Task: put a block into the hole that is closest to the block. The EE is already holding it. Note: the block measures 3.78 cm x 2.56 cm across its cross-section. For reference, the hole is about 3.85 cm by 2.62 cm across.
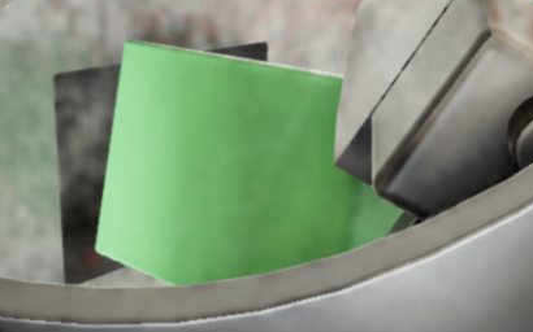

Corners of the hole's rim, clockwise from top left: (52, 74), (267, 41), (266, 213), (64, 289)
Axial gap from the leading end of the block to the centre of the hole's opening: 5.7 mm
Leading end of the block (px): (227, 153)

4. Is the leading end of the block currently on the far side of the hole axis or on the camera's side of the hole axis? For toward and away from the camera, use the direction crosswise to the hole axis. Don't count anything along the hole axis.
Far side
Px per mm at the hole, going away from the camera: 5.2

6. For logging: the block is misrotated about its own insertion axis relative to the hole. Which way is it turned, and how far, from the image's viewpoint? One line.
clockwise 12 degrees

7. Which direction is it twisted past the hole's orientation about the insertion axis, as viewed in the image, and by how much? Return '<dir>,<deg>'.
clockwise,12
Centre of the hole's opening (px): (175, 154)

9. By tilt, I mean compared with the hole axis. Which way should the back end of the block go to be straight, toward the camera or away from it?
Away from the camera, by 8°.

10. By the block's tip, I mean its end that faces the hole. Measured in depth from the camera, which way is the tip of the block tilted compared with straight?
Away from the camera
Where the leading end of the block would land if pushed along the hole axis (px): (195, 147)
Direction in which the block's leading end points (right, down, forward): [-0.73, -0.21, 0.66]

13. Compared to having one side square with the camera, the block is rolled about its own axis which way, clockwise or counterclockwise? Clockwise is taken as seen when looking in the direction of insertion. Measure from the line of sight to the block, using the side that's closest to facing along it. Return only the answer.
Counterclockwise
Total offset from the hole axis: 3.9 mm
